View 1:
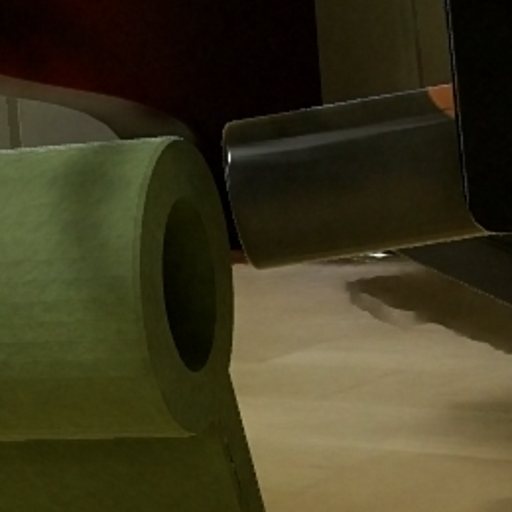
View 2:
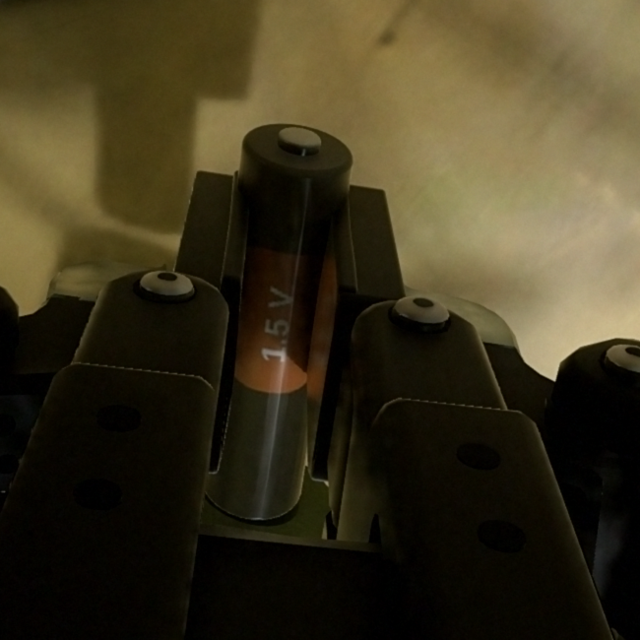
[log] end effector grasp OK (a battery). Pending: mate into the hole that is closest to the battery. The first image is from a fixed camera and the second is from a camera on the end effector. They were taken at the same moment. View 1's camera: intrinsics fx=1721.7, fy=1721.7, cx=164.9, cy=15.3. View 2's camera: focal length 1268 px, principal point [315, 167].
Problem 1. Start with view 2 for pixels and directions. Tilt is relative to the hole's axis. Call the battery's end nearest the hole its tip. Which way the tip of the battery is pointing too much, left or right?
It points too much to the right.
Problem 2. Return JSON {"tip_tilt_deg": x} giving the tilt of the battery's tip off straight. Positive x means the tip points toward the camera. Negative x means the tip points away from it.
{"tip_tilt_deg": -8}
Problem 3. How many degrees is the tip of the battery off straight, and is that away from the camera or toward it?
8°, away from the camera
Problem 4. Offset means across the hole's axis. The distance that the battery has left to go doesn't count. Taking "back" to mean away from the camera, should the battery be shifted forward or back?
back
